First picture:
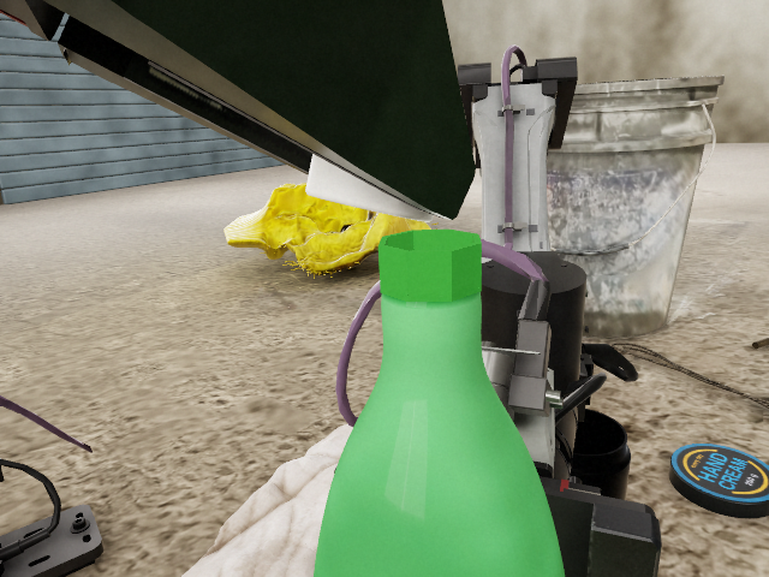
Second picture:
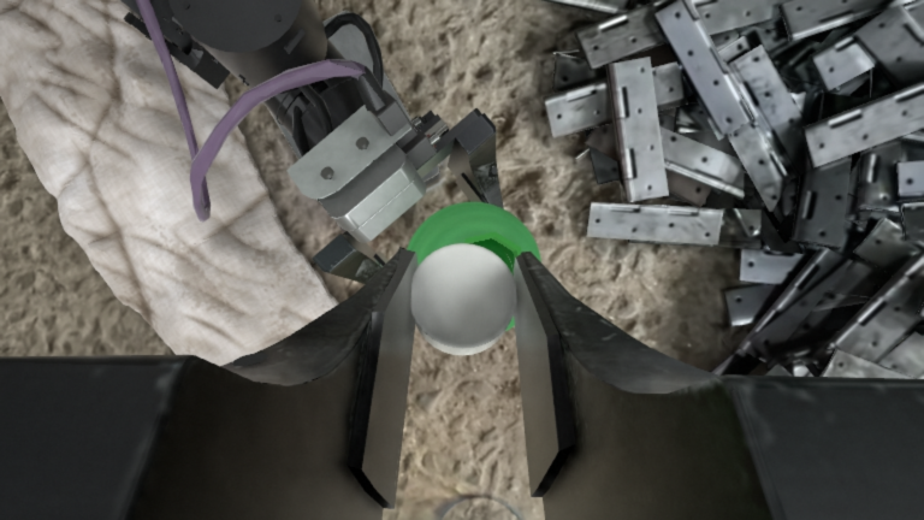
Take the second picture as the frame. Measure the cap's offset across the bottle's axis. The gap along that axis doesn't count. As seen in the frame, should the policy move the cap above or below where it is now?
Above
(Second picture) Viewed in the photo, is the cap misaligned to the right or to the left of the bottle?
Left
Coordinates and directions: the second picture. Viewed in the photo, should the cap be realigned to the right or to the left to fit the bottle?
Right
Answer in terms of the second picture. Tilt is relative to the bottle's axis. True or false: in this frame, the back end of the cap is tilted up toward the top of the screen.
True
